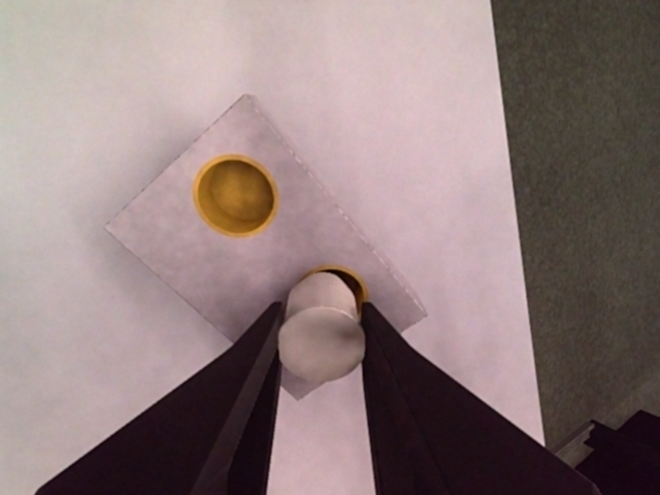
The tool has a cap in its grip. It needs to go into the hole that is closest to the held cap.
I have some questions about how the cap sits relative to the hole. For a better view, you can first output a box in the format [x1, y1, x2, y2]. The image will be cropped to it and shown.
[250, 220, 420, 390]
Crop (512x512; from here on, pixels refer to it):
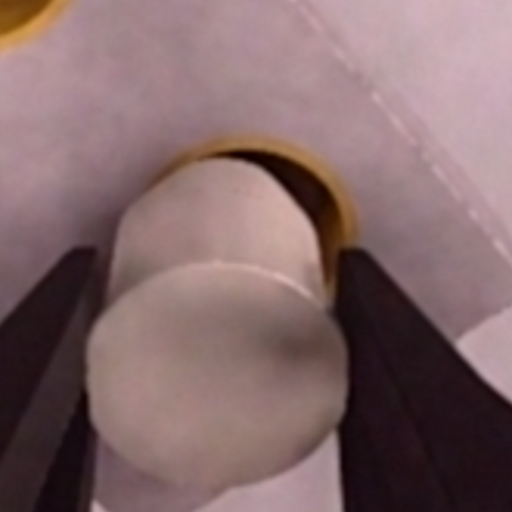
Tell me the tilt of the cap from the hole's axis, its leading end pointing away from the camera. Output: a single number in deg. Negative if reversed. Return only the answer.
1
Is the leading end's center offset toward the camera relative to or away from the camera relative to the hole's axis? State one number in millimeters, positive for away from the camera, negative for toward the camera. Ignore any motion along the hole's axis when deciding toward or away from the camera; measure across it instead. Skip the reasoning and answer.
-0.1
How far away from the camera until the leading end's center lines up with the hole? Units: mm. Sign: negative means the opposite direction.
0.1
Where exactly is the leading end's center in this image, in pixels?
(216, 249)
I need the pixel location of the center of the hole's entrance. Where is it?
(245, 239)
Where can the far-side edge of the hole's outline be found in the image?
(247, 324)
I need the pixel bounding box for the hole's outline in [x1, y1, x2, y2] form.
[144, 149, 344, 324]
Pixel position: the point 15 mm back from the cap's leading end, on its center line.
(216, 319)
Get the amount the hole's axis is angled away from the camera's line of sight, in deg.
30
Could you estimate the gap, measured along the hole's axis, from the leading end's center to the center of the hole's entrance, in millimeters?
2.3
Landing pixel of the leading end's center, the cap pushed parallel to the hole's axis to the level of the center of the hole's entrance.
(216, 239)
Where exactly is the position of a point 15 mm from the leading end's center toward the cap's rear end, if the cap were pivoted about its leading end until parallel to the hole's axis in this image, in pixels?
(217, 321)
